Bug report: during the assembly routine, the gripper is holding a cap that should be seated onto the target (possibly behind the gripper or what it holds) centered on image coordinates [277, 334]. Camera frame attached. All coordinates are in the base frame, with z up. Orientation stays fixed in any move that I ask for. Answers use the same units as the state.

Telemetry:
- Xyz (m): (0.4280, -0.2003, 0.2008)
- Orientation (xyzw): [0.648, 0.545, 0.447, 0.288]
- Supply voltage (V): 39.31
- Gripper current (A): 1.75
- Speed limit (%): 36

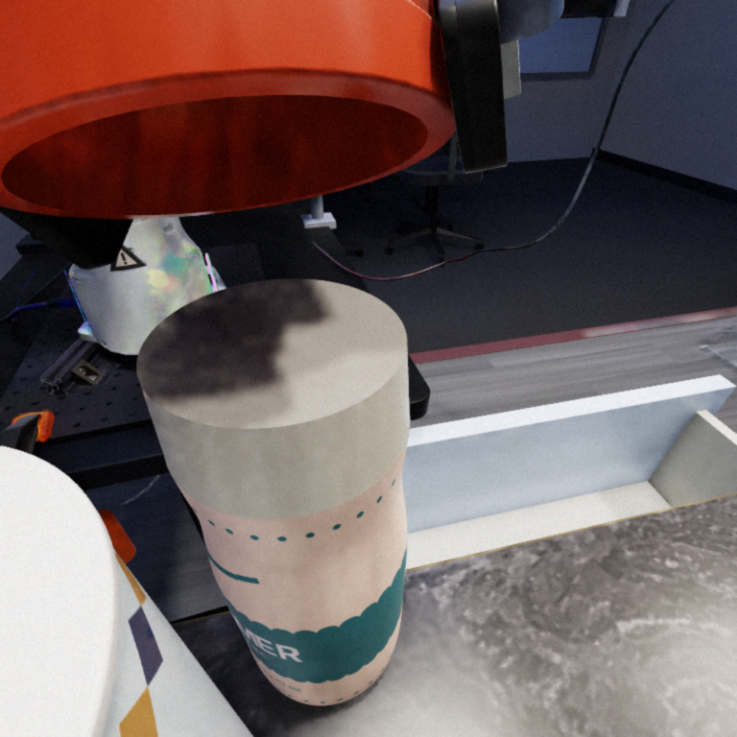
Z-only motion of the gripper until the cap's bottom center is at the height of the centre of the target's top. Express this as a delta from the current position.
(0.0000, 0.0000, -0.0365)
